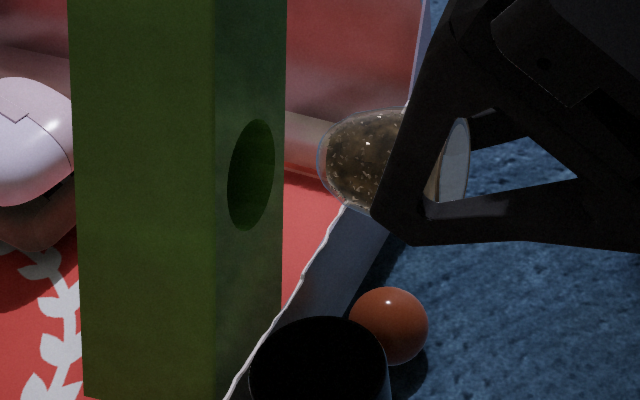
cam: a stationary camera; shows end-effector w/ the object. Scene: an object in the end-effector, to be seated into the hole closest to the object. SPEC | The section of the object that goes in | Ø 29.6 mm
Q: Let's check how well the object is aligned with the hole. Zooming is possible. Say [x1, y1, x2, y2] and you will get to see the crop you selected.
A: [160, 0, 550, 390]
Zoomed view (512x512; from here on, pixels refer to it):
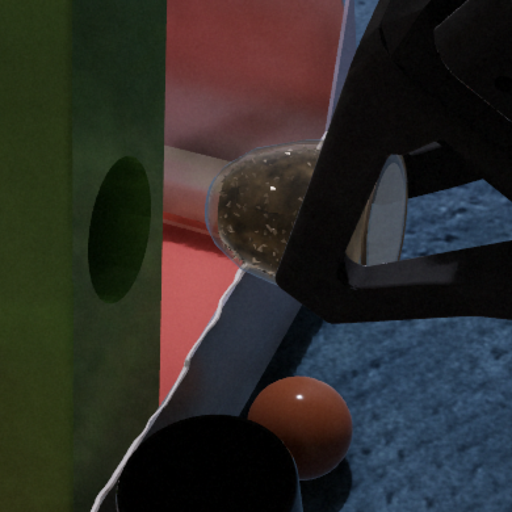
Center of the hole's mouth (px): (120, 230)
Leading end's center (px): (215, 204)
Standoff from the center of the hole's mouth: 23 mm
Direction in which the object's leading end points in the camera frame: [-0.93, -0.13, 0.35]

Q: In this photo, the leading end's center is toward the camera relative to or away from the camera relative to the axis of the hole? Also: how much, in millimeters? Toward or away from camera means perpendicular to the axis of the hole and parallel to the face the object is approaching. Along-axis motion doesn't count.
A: 8 mm toward

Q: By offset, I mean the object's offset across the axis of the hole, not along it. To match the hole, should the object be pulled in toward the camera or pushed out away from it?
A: Pushed out
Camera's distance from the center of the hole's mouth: 31.1 cm

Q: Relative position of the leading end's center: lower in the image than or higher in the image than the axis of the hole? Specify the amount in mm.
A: 8 mm higher

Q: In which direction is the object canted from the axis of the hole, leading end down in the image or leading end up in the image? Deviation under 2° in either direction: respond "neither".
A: neither

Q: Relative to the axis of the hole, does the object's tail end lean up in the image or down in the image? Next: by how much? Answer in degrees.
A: 1° up
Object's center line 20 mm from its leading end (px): (313, 216)
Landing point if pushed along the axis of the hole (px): (110, 189)
